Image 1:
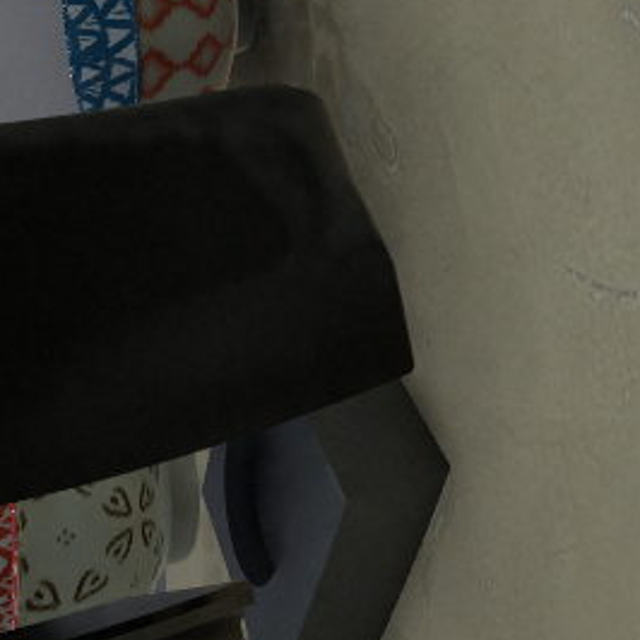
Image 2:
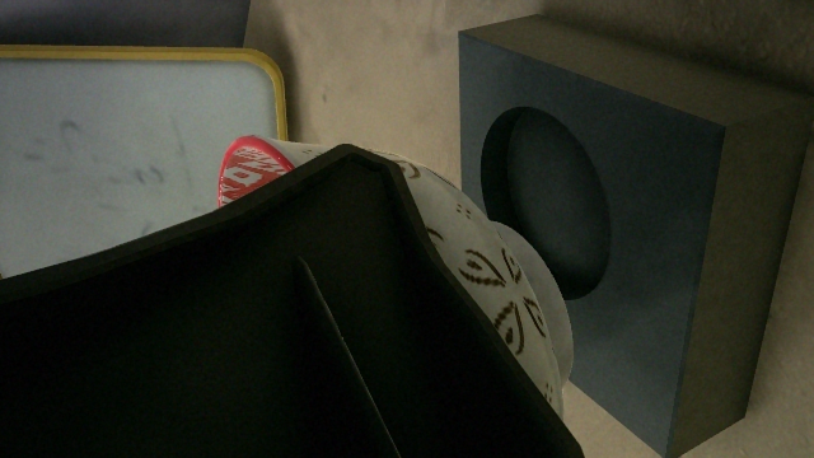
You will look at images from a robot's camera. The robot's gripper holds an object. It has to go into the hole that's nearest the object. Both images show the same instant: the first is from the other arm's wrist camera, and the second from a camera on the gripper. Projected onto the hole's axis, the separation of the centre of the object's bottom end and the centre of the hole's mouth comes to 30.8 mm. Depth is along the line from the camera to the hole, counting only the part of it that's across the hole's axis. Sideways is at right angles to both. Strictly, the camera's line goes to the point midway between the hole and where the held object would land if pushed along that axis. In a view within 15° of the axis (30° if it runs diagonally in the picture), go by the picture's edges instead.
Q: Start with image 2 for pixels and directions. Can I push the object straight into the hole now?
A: Not yet. Move the object 24 mm up in the image and 16 mm away from the camera. Then push it straight in.
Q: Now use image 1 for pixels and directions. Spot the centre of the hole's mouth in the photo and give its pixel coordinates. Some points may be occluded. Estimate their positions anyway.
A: x=251, y=499
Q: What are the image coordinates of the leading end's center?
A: x=179, y=485
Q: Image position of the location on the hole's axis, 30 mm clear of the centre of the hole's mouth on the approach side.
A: x=163, y=520
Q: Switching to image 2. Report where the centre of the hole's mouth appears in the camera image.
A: x=538, y=205
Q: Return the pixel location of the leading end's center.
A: x=513, y=308
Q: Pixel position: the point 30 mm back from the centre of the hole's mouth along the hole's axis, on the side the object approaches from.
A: x=456, y=234
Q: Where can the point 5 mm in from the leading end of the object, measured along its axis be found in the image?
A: x=497, y=314
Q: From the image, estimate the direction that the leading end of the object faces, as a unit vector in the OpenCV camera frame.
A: [0.86, -0.28, 0.42]
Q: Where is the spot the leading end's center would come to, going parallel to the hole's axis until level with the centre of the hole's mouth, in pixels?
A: x=600, y=271
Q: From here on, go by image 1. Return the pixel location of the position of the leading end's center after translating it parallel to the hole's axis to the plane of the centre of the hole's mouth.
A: x=274, y=462
